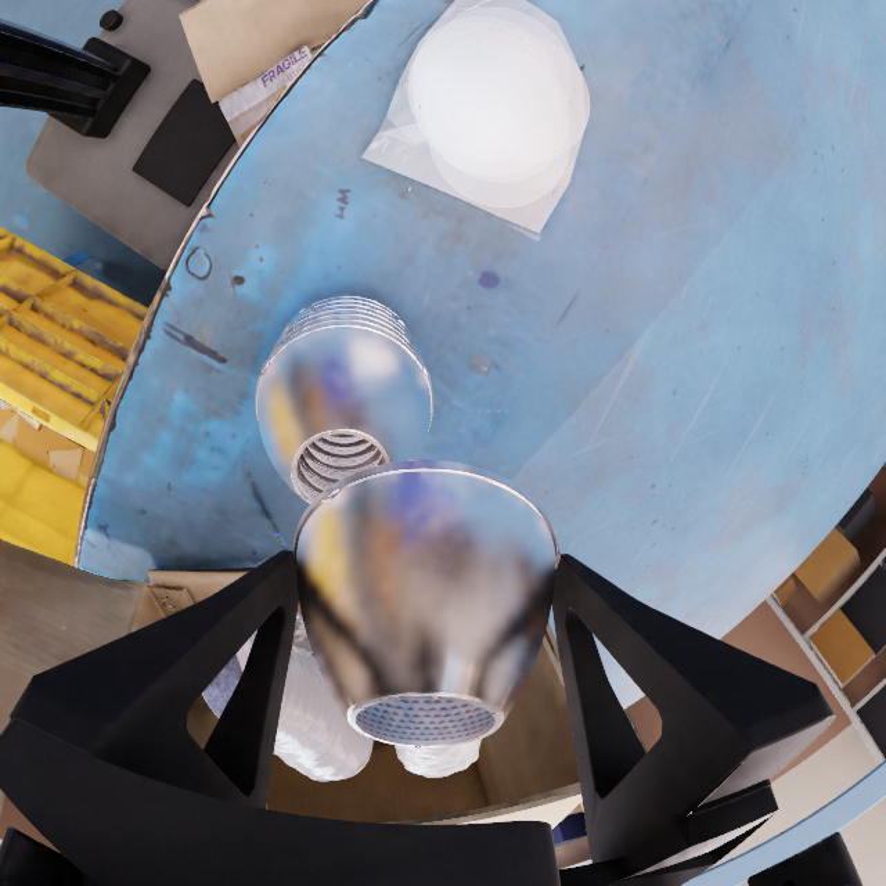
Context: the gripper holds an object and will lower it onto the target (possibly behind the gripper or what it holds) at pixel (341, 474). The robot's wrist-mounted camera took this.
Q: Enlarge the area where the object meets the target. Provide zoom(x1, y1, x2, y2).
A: zoom(150, 330, 640, 820)
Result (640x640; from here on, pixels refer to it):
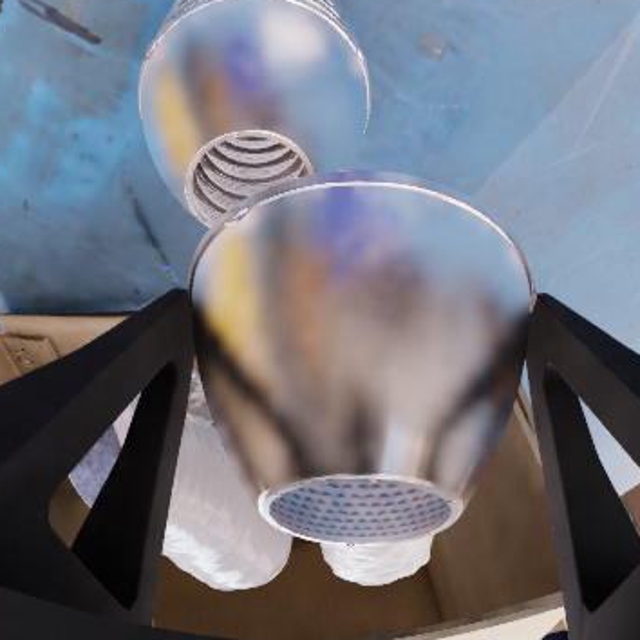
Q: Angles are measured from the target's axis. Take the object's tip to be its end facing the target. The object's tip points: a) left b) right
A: b
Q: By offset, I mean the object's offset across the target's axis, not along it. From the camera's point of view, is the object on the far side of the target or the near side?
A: The far side
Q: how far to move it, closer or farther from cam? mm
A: closer, 11.0 mm
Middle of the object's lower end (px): (360, 311)
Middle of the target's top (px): (251, 189)
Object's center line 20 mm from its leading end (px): (360, 391)
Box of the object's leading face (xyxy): [189, 168, 532, 403]
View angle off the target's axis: 35°
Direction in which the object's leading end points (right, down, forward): [-0.02, -0.54, 0.84]
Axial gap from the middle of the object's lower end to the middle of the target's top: 31.7 mm
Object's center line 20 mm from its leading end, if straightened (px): (377, 389)
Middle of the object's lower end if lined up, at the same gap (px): (250, 283)
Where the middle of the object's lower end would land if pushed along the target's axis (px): (342, 217)
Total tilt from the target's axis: 9°
